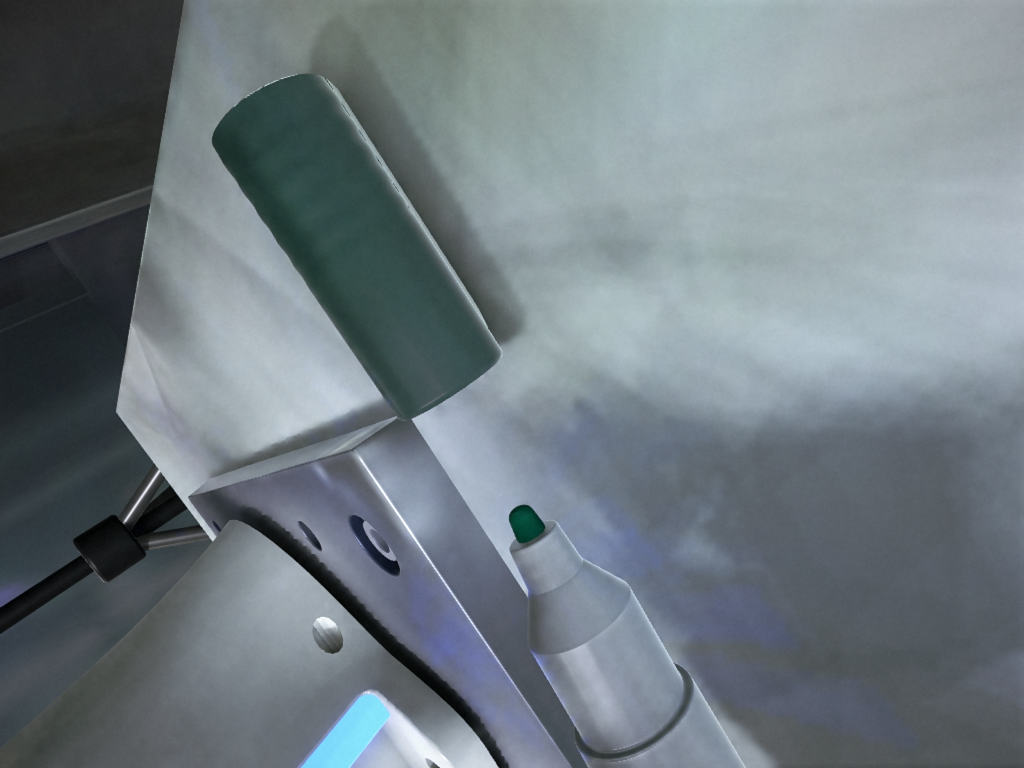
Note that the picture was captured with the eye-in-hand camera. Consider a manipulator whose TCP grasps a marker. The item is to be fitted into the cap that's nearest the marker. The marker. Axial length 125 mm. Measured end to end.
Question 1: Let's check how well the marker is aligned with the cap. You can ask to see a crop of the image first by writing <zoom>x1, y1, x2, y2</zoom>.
<zoom>270, 280, 690, 700</zoom>
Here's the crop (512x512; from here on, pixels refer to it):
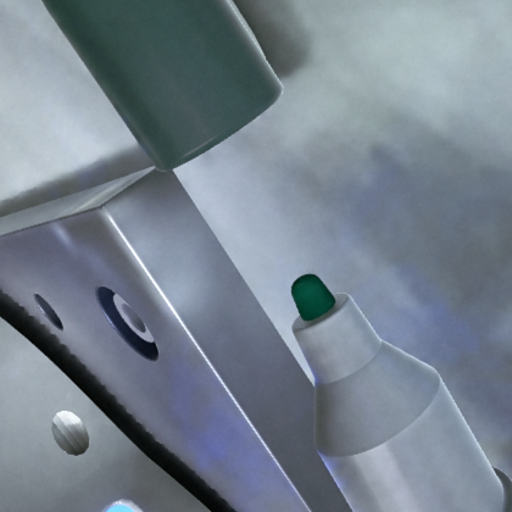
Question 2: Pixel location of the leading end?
(300, 277)
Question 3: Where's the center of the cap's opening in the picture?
(222, 130)
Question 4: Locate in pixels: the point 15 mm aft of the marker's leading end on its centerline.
(370, 399)
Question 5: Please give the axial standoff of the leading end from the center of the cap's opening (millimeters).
16.1 mm
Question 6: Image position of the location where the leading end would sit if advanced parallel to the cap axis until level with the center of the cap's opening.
(214, 149)
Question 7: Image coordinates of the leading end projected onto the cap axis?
(298, 245)
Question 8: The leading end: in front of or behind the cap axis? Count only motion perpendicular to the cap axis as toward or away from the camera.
in front
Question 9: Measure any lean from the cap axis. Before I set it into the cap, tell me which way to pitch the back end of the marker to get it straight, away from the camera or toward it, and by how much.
Away from the camera by 5°
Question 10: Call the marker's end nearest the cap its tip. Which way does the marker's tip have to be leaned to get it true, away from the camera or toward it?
Toward
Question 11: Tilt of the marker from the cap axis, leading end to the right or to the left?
right
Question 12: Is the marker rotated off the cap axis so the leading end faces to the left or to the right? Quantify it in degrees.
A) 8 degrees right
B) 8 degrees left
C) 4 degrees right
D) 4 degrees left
C
